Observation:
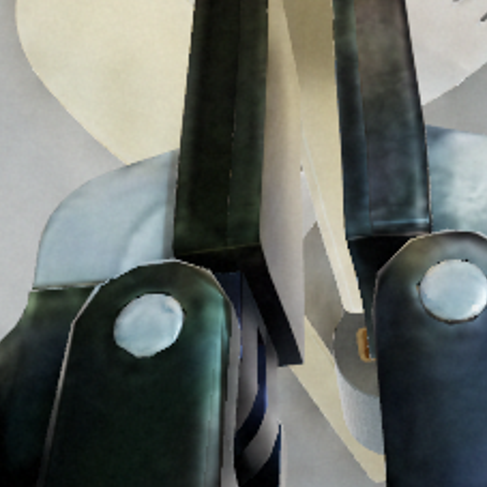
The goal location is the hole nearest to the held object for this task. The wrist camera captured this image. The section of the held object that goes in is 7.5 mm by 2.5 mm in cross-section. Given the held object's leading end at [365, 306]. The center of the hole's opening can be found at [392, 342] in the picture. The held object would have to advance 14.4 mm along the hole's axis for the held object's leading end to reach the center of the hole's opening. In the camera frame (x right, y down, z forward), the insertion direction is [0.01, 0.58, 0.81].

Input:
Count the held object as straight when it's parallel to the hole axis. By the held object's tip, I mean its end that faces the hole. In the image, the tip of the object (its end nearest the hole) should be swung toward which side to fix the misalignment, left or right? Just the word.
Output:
left

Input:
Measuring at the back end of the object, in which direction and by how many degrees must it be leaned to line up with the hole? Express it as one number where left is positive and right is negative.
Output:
-2°

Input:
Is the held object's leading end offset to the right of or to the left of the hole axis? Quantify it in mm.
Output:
left, 4.0 mm

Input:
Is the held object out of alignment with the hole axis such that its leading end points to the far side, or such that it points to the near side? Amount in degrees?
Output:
0°

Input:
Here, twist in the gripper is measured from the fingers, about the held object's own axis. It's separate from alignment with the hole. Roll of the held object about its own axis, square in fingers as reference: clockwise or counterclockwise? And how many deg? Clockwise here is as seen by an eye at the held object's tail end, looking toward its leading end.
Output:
0°

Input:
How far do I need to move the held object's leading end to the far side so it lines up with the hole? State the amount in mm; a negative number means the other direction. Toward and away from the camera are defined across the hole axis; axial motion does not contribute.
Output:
0.5

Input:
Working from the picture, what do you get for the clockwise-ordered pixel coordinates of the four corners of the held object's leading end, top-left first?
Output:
[343, 301], [386, 297], [387, 311], [343, 315]

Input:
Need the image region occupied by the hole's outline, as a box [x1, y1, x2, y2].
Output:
[361, 325, 424, 359]

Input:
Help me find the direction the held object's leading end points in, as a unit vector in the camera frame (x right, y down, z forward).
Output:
[0.05, 0.57, 0.82]

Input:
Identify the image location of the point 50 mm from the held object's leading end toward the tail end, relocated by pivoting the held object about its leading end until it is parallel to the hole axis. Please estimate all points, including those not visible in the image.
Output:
[343, 100]

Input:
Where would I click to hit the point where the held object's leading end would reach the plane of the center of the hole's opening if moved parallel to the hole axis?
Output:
[369, 347]

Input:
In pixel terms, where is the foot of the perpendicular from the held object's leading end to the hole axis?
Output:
[390, 301]

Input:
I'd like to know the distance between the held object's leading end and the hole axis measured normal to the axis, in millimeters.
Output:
4.1 mm
